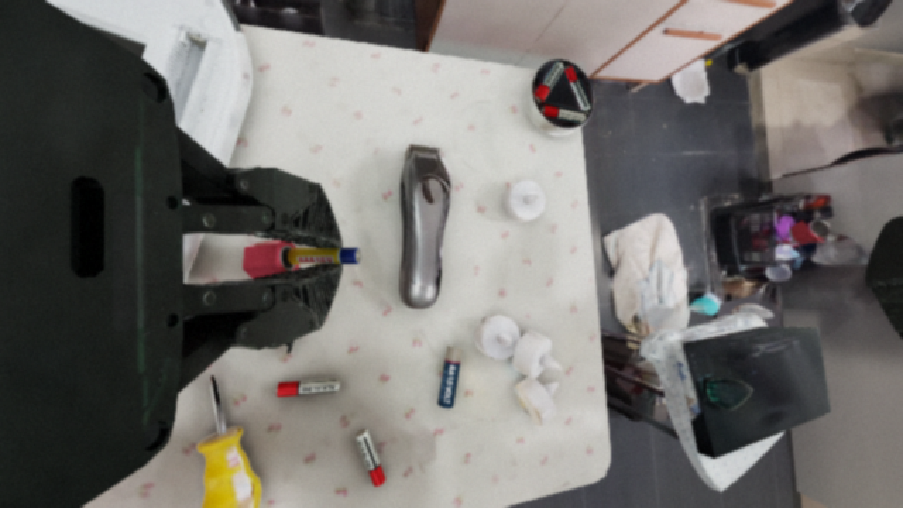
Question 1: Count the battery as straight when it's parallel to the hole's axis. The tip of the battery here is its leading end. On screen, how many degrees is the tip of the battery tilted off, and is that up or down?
6.4°, up
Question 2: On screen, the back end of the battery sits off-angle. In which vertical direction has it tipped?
Down
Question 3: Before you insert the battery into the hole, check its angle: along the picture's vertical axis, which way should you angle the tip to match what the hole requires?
Down
